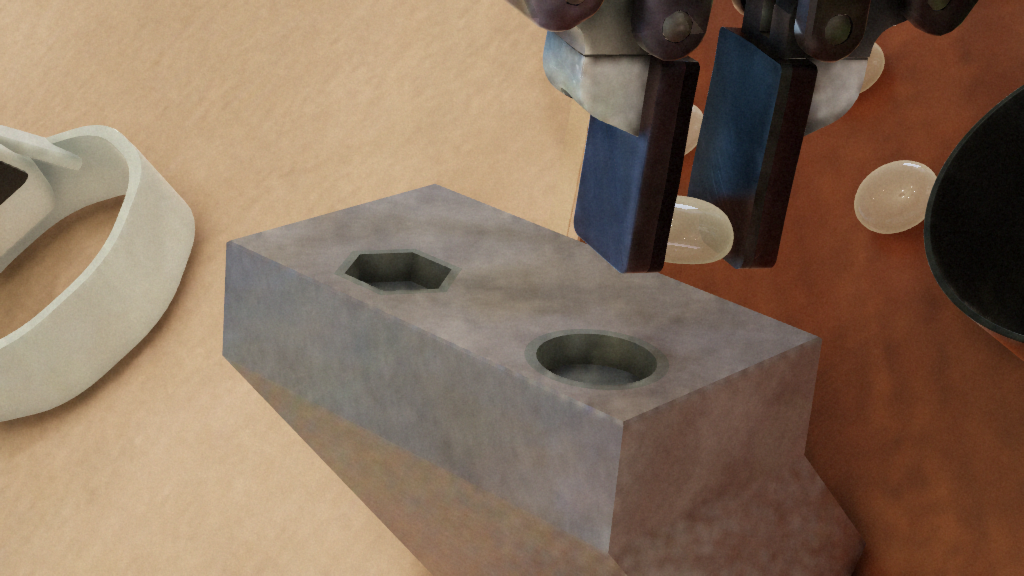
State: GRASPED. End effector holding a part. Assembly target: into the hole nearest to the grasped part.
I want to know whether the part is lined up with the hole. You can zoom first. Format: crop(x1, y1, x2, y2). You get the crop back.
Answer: crop(440, 106, 910, 576)
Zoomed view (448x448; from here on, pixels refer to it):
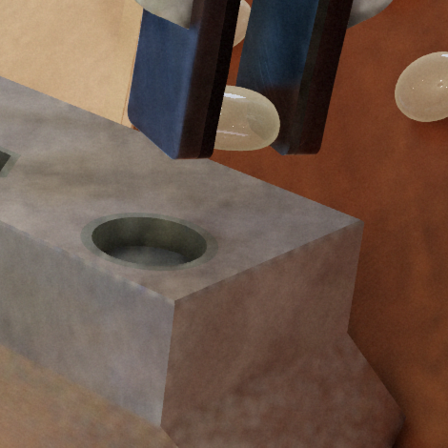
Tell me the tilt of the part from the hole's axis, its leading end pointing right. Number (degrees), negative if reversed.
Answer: 0.5
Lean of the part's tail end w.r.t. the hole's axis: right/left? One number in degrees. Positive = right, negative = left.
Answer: -0.5
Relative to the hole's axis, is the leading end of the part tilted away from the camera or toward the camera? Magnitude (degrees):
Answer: toward, 7.1°
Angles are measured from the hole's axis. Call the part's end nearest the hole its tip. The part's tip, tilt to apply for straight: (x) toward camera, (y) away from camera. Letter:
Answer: y
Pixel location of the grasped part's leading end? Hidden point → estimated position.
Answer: (224, 142)
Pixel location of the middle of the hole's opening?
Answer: (149, 240)
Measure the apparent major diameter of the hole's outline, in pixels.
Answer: 115 px
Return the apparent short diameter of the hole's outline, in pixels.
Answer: 47 px
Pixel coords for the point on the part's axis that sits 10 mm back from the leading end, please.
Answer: (230, 88)
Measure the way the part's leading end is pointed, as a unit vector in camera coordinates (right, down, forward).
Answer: [-0.09, 0.96, 0.26]
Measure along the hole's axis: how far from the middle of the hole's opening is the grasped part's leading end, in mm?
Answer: 20.8 mm
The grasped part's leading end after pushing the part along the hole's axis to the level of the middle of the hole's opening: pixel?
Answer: (210, 246)
